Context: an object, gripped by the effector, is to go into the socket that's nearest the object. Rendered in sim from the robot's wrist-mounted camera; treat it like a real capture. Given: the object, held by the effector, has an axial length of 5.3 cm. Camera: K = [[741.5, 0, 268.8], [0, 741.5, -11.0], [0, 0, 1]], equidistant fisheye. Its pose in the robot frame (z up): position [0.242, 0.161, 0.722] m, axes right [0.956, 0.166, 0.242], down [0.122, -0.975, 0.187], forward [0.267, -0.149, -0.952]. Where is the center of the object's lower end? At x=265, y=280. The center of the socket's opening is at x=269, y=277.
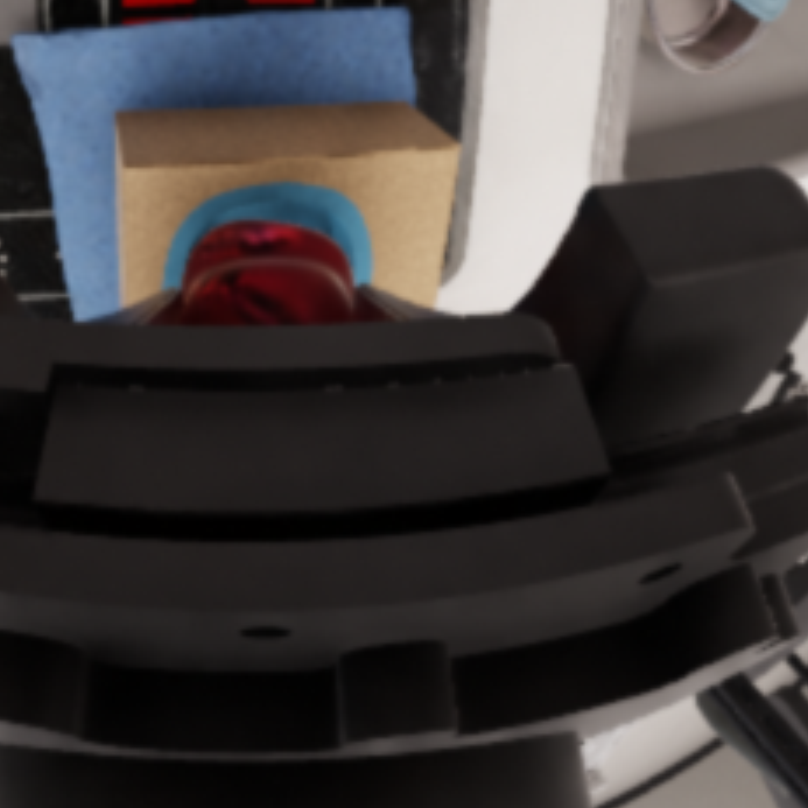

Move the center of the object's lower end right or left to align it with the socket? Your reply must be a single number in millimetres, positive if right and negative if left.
+1

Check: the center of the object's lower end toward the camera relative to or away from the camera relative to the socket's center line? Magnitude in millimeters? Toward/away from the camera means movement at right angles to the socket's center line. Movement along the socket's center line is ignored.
4 mm toward

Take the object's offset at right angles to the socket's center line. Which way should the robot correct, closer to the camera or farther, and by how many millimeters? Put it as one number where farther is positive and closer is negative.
+4 mm

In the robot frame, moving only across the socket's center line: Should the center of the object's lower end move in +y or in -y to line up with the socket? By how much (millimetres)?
3 mm -y

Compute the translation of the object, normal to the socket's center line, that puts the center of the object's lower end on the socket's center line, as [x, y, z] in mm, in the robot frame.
[2.9, -2.6, 0.0]

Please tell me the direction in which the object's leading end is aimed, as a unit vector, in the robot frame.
[0.21, 0.14, -0.97]

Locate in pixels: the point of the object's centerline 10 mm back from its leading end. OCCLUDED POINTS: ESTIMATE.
x=265, y=308

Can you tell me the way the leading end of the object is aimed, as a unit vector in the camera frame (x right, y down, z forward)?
[-0.01, -0.29, 0.96]

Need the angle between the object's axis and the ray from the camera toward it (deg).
39

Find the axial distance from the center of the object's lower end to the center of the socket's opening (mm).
6

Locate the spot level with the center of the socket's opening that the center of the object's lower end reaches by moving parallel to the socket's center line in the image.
x=259, y=268
